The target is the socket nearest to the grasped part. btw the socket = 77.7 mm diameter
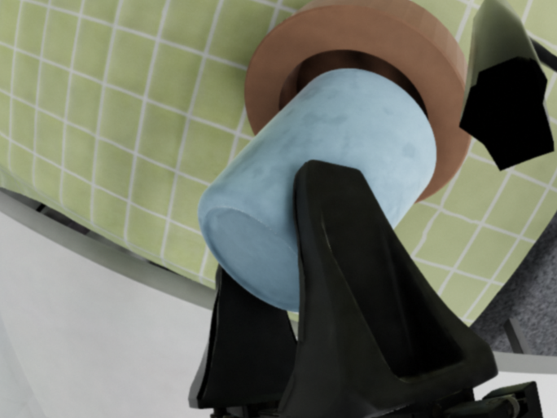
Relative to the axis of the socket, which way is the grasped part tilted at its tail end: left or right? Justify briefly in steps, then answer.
Leading end at (360,143)
50 mm back along its center line: (304,204)
If it were straight, that would be at (327,216)
The difference has a component of 25.8 px left
At about 2.59 px/mm, that's 25.8 / 2.59 = 10.0 mm
Its tail end leans asin(10.0 / 50) = 12° that way, so its leading end points right
So: Left

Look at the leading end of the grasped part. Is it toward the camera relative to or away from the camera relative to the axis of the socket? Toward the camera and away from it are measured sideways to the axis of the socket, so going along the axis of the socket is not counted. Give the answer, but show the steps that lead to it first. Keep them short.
Leading end at (360,143), socket at (350,123)
Gap along the axis ≈ 8.1 mm
Pushed straight in, it lands at (364,133)
Its miss has a component of 3.5 px away from the camera
Scale that way ≈ 1.63 px/mm
Offset = 3.5 / 1.63 = 2.1 mm
So: Away

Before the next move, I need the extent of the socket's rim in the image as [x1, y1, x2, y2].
[278, 49, 428, 183]

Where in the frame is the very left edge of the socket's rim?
(280,91)

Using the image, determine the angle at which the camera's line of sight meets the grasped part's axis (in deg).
40 degrees

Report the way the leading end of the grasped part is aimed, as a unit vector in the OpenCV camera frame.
[0.53, -0.48, 0.70]

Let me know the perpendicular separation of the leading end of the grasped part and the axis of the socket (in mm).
8.7 mm

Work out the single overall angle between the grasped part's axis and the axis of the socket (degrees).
12 degrees
